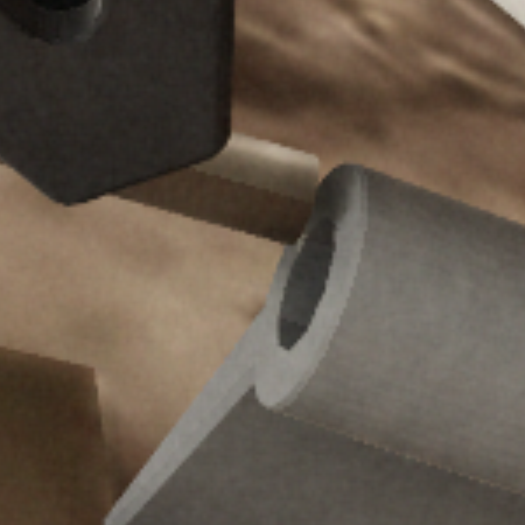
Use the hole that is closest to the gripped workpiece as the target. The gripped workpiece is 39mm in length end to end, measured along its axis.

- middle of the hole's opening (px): (305, 283)
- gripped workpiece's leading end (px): (302, 200)
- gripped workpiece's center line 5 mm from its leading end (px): (244, 183)
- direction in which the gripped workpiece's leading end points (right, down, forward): [0.93, 0.28, 0.22]
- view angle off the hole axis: 74°
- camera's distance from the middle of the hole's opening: 21.7 cm
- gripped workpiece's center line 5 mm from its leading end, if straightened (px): (245, 179)
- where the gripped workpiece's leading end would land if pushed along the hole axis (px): (334, 211)
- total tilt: 4°
